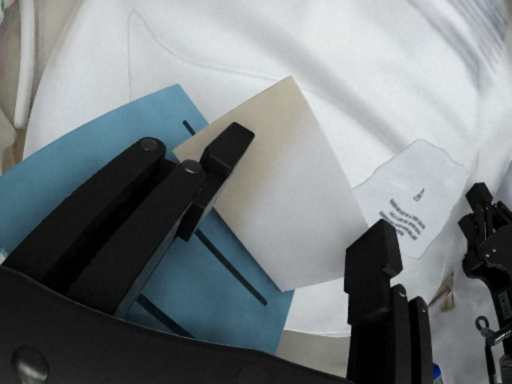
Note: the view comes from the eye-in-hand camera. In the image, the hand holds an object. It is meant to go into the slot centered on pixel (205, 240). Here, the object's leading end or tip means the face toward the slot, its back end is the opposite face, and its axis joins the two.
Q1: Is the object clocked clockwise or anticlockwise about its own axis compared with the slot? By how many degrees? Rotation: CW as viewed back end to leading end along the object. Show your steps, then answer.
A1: Across its leading end, its midline runs from (173,151) to (281,290)
Matched to the slot, that would run from (173,150) to (281,291)
So it's rolled about 1° anticlockwise
Answer: anticlockwise, 1°
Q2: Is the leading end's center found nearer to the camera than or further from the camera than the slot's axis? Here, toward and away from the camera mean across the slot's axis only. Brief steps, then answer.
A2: Leading end at (234,232), slot at (205,240)
Gap along the axis ≈ 3.2 mm
Pushed straight in, it lands at (228,234)
Its miss has a component of 23.5 px further from the camera
Scale that way ≈ 1.97 px/mm
Offset = 23.5 / 1.97 = 11.9 mm
Answer: further
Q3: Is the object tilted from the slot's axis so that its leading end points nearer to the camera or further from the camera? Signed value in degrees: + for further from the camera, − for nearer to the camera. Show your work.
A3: Leading end at (234,232)
30 mm back along its center line: (307,205)
If it were straight, that would be at (304,206)
The difference has a component of 4.5 px further from the camera
At about 1.32 px/mm, that's 4.5 / 1.32 = 3.4 mm
Its back end leans asin(3.4 / 30) = 7° that way, so its leading end points nearer to the camera
Answer: -7
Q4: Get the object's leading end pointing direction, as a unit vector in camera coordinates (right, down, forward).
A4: [-0.82, 0.36, 0.46]
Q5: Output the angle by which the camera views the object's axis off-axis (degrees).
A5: 55°
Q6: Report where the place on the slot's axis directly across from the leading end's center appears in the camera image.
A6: (211,238)
